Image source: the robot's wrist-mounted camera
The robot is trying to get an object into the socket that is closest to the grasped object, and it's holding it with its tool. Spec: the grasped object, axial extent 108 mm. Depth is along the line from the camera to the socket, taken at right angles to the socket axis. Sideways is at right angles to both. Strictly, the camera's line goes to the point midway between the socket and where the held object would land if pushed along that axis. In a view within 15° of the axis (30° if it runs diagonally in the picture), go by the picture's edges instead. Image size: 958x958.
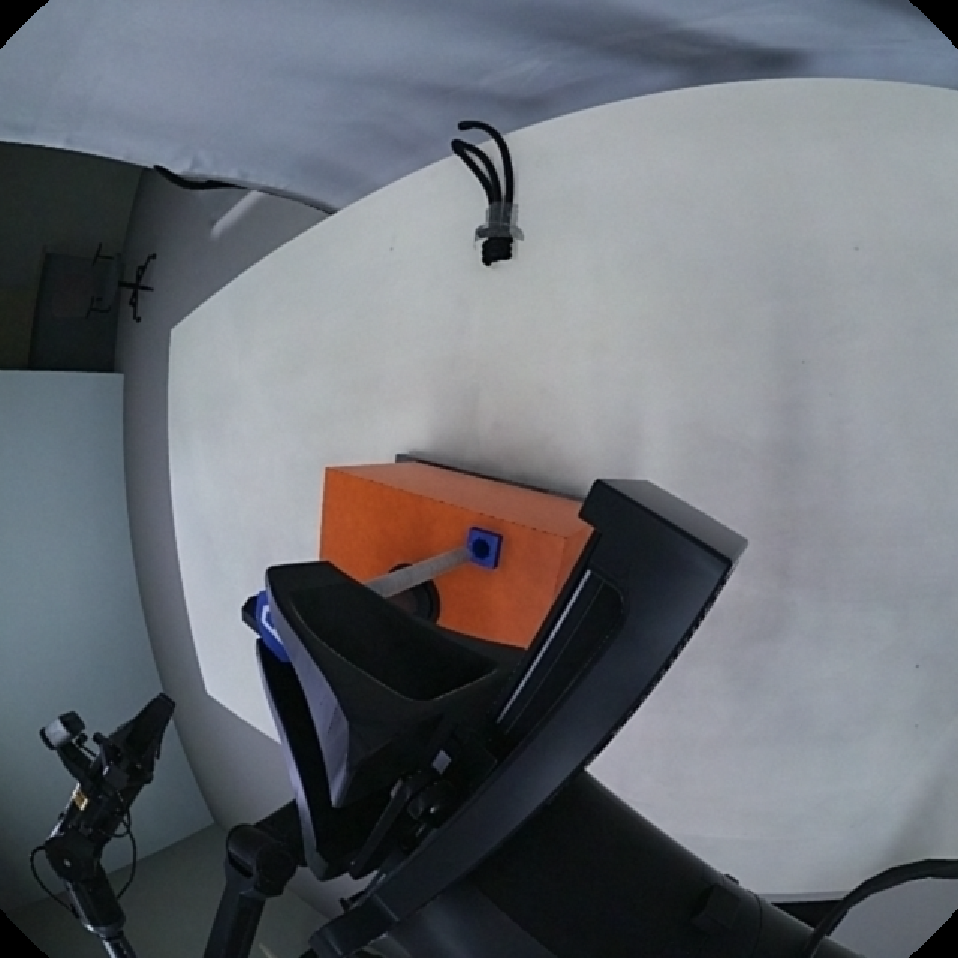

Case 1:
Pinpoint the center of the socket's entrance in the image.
(481, 548)

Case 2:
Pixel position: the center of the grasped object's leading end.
(466, 553)

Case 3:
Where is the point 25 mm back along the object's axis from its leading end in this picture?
(436, 566)

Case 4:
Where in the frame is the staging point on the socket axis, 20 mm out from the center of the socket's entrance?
(459, 557)

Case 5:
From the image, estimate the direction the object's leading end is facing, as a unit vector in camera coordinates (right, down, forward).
[0.49, -0.07, 0.87]

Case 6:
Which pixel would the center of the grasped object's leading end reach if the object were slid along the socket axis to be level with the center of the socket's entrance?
(477, 549)

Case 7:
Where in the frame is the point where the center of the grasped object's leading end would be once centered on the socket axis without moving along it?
(469, 553)
